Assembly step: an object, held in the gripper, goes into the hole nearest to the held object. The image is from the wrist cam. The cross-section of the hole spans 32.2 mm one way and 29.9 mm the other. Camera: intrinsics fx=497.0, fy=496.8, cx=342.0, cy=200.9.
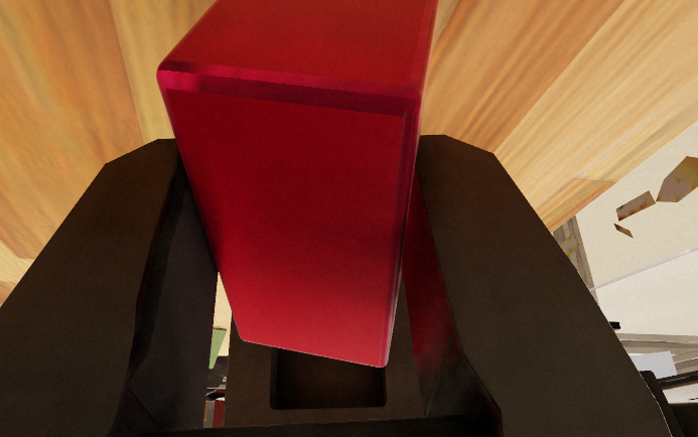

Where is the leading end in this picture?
[329, 289]
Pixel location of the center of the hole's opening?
[327, 343]
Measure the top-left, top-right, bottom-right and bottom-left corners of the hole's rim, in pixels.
[274, 286], [379, 283], [387, 406], [269, 410]
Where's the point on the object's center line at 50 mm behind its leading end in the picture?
[318, 87]
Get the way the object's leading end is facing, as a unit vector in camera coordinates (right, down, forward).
[0.01, 0.68, 0.73]
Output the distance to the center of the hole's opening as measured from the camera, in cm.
13.8 cm
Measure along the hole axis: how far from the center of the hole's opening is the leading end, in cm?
Unclear from nearly end-on: probably 2.30 to 3.80 cm. A look from the side would help.
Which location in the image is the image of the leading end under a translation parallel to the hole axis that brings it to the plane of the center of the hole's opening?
[334, 328]
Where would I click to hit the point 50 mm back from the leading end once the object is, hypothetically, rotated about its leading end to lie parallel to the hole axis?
[312, 162]
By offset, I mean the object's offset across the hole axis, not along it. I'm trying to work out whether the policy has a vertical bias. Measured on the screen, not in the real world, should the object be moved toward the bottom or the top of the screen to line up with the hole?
Bottom
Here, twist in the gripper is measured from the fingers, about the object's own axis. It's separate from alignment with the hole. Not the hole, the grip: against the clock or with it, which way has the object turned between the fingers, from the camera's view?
with
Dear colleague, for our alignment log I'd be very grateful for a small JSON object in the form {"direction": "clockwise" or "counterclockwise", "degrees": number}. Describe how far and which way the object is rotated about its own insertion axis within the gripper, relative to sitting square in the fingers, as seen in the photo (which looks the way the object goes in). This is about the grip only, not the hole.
{"direction": "clockwise", "degrees": 14.6}
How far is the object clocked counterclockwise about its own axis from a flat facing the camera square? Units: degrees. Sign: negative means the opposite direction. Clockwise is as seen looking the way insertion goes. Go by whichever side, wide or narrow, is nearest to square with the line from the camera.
-15.4
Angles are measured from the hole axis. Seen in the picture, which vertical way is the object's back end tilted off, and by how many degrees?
Up, 15.4°
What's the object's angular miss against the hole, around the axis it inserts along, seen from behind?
13.1 degrees clockwise
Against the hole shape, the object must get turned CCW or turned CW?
CCW
